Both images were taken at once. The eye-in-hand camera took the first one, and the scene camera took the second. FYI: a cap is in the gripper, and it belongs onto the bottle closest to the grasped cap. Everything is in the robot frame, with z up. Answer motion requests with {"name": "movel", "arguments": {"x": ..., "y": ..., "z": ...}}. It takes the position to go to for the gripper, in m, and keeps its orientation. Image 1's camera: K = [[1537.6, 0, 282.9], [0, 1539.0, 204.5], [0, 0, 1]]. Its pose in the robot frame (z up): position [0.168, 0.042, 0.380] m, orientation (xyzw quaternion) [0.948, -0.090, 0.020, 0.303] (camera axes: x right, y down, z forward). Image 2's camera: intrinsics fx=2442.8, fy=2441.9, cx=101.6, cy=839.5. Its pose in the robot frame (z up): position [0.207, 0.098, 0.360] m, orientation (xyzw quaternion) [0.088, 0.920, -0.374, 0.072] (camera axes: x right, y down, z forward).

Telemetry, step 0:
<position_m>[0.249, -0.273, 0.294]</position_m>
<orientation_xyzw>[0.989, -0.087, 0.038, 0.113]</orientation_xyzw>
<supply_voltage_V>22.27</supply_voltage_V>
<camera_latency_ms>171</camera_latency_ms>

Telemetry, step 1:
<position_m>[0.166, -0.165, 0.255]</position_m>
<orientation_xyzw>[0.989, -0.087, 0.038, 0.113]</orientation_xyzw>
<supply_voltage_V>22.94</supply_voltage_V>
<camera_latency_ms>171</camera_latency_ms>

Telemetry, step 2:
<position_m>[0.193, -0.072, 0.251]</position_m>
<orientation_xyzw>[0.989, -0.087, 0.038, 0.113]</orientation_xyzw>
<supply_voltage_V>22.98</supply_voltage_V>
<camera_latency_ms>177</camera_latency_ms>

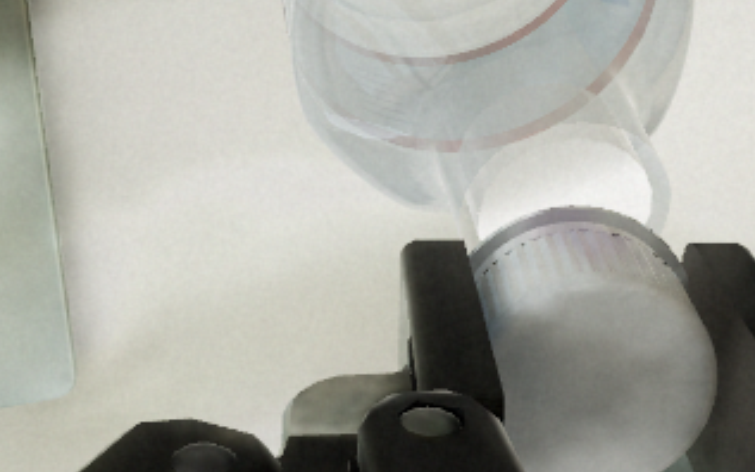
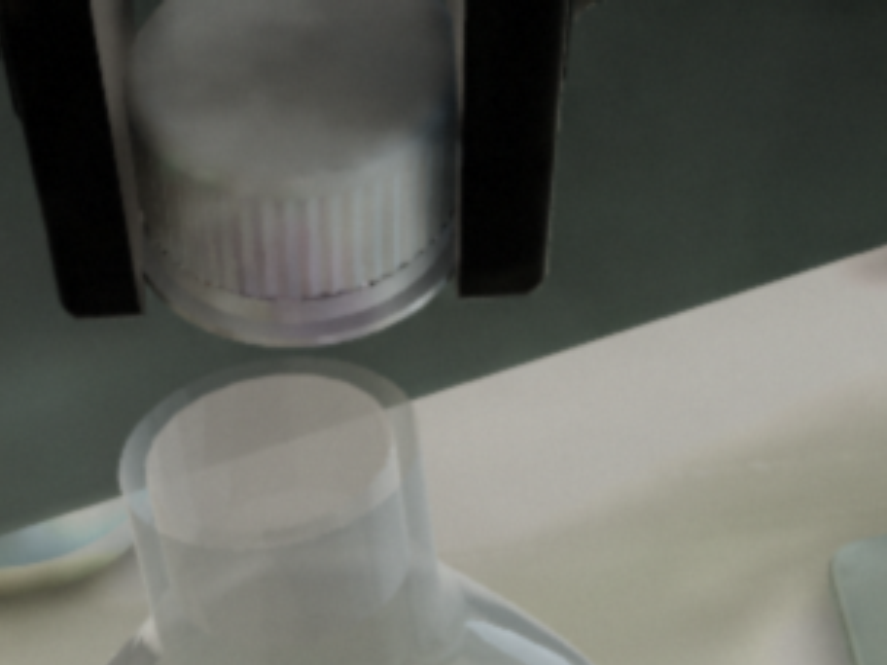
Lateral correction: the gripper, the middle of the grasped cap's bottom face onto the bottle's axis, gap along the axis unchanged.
{"name": "movel", "arguments": {"x": 0.199, "y": -0.077, "z": 0.251}}
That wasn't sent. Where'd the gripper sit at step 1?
[0.166, -0.165, 0.255]
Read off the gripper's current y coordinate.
-0.072 m
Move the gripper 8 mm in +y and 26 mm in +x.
{"name": "movel", "arguments": {"x": 0.219, "y": -0.064, "z": 0.251}}
